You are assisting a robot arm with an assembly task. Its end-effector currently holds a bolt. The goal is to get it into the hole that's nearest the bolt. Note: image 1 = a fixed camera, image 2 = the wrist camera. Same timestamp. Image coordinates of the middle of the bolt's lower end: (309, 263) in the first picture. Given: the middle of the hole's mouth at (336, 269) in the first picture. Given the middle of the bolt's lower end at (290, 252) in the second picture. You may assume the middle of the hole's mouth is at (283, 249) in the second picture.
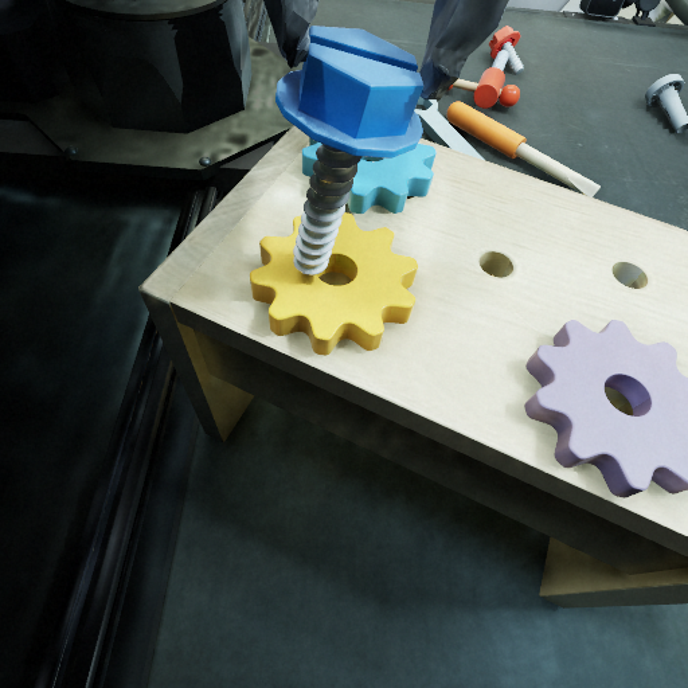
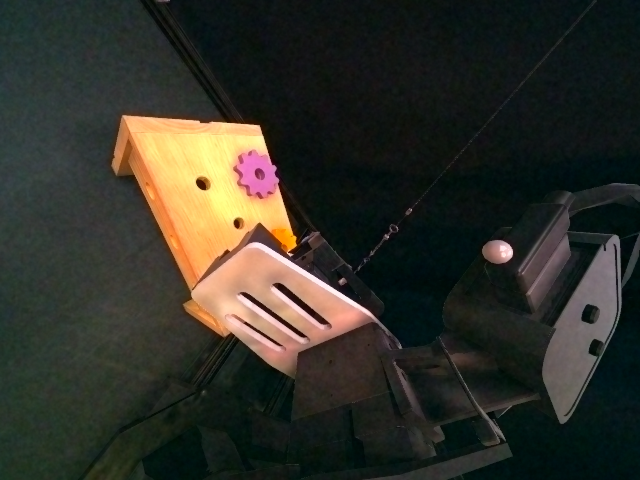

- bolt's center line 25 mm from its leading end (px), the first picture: (327, 195)
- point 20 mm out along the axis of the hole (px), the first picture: (341, 221)
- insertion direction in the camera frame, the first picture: [-0.08, 0.53, 0.84]
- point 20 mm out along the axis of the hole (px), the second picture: (294, 249)
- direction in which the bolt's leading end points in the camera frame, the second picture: [-0.62, 0.10, 0.78]
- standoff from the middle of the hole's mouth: 4 mm
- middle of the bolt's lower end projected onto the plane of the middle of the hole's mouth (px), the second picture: (288, 252)
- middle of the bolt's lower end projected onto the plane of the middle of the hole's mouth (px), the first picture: (308, 272)

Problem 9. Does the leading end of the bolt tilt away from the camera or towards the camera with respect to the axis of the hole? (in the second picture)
away

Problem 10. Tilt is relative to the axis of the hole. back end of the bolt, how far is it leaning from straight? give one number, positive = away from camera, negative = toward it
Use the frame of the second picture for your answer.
-11°

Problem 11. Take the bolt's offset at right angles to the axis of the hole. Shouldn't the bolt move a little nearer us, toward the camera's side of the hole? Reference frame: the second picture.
Yes

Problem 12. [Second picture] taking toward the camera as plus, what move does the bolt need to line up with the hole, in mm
+8 mm

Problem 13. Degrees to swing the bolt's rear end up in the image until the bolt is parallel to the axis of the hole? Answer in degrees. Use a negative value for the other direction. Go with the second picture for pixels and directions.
-3
